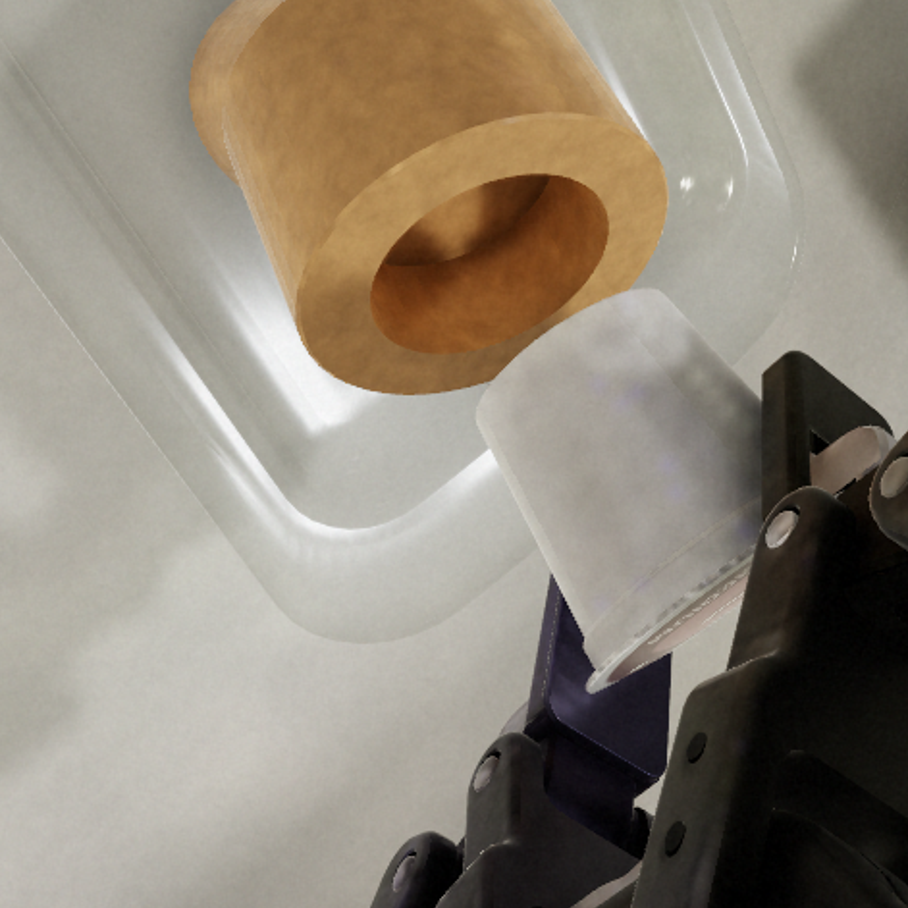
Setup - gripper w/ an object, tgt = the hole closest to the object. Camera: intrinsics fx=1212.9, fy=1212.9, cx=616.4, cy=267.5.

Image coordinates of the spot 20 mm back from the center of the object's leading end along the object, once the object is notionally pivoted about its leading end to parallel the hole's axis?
(627, 460)

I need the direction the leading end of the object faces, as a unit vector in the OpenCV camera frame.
[-0.55, -0.76, 0.35]

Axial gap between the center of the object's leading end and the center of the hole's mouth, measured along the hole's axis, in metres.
0.0171 m

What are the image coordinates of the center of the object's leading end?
(572, 360)

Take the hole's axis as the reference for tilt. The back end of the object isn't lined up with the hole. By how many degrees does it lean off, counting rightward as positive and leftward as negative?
+6°

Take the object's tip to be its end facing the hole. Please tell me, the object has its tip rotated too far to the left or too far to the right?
Too far to the left.

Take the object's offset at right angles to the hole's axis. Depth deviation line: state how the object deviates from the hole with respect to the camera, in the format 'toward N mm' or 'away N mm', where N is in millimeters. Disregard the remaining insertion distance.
away 8.3 mm

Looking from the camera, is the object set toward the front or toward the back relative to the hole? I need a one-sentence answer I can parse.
It is set toward the back.

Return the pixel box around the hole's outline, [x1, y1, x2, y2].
[370, 174, 608, 353]

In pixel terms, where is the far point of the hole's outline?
(527, 329)

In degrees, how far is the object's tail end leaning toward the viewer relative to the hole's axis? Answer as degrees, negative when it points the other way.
-12

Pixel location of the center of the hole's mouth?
(493, 269)
